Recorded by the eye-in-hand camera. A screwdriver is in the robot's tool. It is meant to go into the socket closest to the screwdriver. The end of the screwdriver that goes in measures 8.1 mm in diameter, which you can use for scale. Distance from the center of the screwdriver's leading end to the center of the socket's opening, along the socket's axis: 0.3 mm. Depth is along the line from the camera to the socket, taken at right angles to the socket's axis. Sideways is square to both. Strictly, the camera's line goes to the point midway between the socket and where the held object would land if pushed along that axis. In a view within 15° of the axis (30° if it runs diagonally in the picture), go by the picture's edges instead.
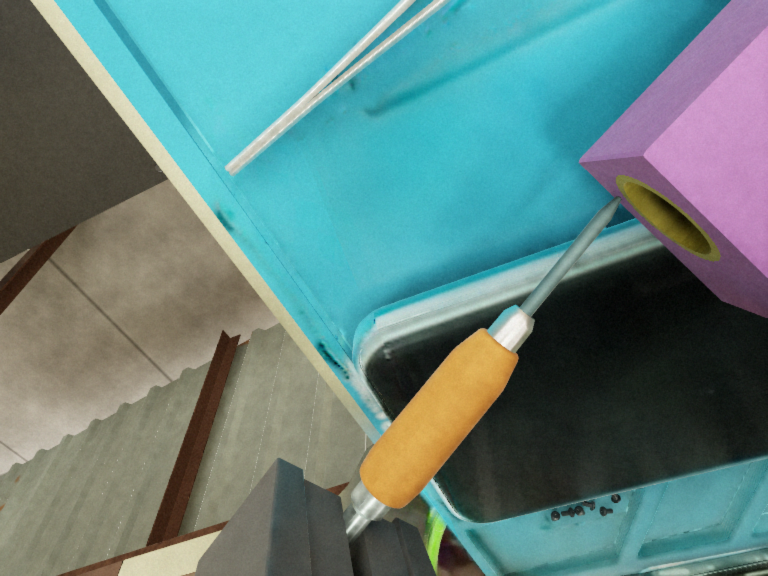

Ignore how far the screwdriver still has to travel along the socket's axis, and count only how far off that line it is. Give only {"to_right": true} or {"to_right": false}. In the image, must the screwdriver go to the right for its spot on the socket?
{"to_right": true}
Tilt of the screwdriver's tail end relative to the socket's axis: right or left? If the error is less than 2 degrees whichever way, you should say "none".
Right
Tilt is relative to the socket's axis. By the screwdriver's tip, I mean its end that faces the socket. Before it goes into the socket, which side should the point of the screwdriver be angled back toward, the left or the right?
It should be angled back toward the right.
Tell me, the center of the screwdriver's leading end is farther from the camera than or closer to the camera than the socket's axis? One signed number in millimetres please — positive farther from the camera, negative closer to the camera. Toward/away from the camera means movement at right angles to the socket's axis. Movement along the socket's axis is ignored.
6
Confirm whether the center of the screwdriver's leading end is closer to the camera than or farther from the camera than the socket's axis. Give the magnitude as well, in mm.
Farther, 6 mm
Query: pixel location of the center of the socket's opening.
(665, 218)
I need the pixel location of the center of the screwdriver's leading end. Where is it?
(620, 196)
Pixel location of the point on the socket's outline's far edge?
(655, 225)
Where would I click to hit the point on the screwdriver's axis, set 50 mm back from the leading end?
(395, 470)
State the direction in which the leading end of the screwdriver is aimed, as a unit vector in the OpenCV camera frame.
[0.59, -0.78, -0.17]
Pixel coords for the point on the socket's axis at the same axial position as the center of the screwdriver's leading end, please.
(663, 219)
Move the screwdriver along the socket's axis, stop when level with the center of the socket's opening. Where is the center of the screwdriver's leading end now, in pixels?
(621, 195)
